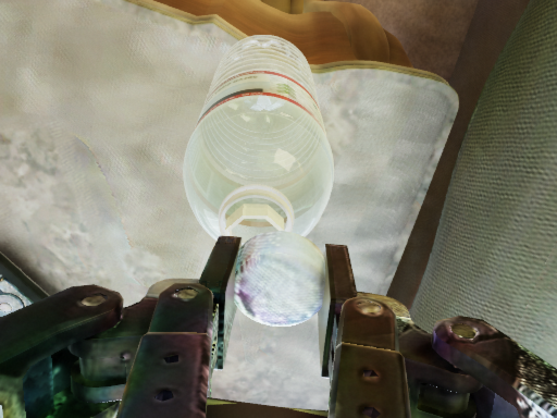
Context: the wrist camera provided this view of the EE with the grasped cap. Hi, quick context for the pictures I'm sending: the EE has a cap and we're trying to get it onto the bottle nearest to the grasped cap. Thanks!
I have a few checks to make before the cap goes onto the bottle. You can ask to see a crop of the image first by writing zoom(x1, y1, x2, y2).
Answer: zoom(170, 130, 400, 360)
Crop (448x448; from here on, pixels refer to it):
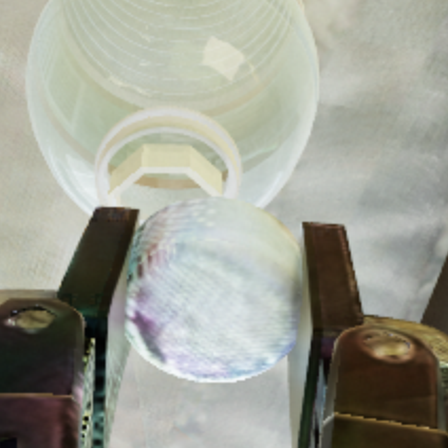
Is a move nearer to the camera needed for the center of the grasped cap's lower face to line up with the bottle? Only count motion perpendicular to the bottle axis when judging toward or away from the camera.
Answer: No
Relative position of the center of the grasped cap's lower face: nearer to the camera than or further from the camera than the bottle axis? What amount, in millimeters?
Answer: Nearer, 10 mm
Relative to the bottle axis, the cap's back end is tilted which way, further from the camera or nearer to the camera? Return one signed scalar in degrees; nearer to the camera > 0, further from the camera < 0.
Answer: -1
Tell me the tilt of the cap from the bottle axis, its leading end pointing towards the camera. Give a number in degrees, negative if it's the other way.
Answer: 1
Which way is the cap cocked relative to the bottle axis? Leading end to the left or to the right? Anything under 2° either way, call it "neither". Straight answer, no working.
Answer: Right
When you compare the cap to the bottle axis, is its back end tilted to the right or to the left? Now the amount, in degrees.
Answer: Left, 4°
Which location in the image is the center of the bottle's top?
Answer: [165, 215]
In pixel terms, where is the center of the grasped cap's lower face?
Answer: [214, 270]
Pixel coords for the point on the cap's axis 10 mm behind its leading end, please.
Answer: [210, 315]
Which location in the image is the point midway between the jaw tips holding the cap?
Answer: [214, 269]
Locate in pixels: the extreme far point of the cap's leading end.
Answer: [212, 339]
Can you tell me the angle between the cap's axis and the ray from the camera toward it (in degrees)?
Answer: 38°
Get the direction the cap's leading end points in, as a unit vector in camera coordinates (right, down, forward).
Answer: [0.06, -0.52, 0.85]
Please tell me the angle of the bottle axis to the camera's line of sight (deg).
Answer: 34°
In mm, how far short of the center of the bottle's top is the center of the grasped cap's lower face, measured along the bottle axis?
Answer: 29 mm
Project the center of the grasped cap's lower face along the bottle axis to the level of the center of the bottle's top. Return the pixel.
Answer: [213, 168]
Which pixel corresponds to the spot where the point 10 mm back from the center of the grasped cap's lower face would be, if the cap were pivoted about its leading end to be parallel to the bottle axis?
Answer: [215, 314]
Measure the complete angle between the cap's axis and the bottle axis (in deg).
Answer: 4°
